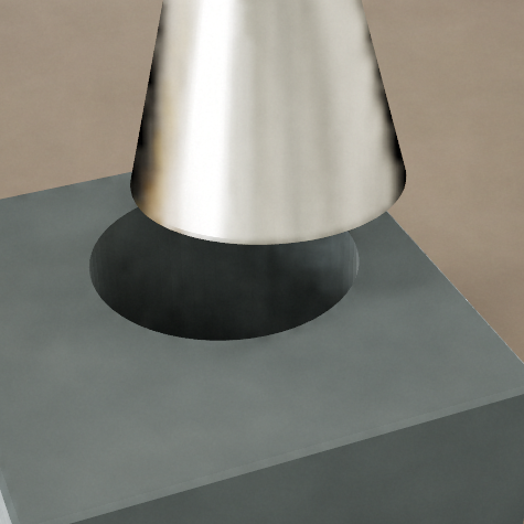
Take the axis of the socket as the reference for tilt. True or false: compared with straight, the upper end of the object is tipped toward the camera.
False

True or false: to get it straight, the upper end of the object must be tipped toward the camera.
True

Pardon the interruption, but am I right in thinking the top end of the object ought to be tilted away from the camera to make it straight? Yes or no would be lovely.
No

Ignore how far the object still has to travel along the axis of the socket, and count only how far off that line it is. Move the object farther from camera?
Yes

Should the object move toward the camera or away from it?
away

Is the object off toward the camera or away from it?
toward

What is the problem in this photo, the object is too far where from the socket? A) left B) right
B

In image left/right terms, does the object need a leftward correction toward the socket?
Yes
